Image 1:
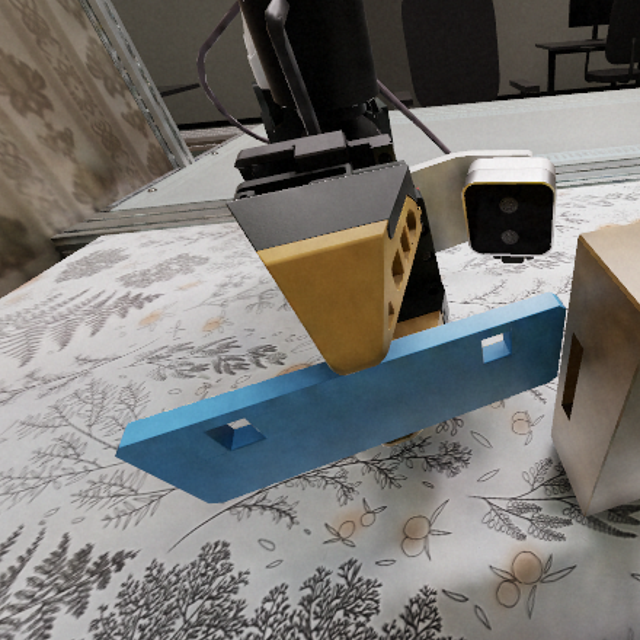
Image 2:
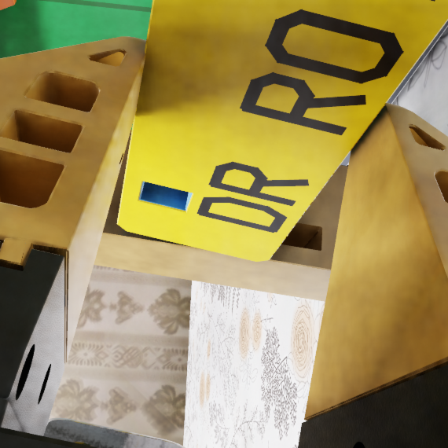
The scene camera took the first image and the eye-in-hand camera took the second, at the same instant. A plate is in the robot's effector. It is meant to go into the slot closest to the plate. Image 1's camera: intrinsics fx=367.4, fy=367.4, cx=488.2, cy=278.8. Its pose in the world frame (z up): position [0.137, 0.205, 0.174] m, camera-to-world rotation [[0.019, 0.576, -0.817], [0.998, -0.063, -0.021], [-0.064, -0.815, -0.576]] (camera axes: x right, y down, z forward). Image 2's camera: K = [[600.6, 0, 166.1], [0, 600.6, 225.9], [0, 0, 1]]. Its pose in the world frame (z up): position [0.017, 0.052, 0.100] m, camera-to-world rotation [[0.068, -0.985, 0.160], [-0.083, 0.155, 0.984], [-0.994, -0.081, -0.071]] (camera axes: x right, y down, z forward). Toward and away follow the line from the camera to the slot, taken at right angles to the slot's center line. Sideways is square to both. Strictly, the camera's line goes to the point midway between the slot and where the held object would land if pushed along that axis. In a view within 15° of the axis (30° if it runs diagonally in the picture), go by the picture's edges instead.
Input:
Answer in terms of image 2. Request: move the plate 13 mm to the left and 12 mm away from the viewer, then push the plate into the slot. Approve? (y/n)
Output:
No. That move goes the wrong way. Tilt the plate's back end 5° toward the viewer, pivoting on its leading end. Twist it 4° anticlockwise, as seen from its back end. Move the plate 13 mm to the right and 12 mm away from the viewer. Then guide it straight in.
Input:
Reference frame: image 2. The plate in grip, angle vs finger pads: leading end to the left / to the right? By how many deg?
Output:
0°
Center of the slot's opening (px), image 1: (571, 380)
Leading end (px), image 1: (557, 338)
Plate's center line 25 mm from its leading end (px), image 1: (492, 361)
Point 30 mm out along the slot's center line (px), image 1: (493, 401)
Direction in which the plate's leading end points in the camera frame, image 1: [0.94, -0.28, 0.21]
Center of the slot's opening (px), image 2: (248, 226)
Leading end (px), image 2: (193, 236)
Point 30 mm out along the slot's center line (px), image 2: (273, 182)
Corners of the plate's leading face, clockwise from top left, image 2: (126, 209), (264, 242), (261, 263), (120, 230)
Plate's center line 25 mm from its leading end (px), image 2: (211, 194)
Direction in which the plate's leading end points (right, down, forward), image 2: [-0.15, 0.45, 0.88]
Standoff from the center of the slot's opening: 4 mm
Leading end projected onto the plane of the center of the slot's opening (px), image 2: (191, 240)
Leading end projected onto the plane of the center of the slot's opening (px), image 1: (566, 336)
